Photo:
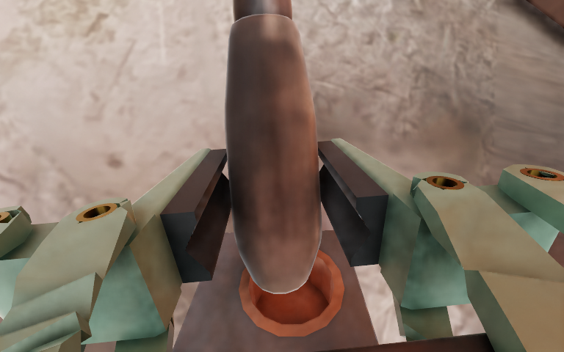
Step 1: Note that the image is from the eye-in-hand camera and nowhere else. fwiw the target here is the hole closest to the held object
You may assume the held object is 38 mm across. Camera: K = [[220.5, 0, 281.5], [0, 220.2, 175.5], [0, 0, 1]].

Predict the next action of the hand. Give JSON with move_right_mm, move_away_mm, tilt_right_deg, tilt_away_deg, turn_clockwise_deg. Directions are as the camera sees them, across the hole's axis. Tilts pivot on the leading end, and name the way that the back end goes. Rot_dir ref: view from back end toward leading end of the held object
{"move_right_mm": 4.5, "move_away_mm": 0.1, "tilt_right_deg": 0, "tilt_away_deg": -9, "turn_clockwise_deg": 0}
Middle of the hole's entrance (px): (290, 279)
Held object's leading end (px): (281, 272)
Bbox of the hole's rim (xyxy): [248, 248, 333, 324]
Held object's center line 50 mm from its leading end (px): (274, 174)
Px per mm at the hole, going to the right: 2.0
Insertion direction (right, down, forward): [0.05, 0.88, 0.47]
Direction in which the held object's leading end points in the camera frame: [0.06, 0.94, 0.33]
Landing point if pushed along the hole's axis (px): (281, 280)
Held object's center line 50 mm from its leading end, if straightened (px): (274, 182)
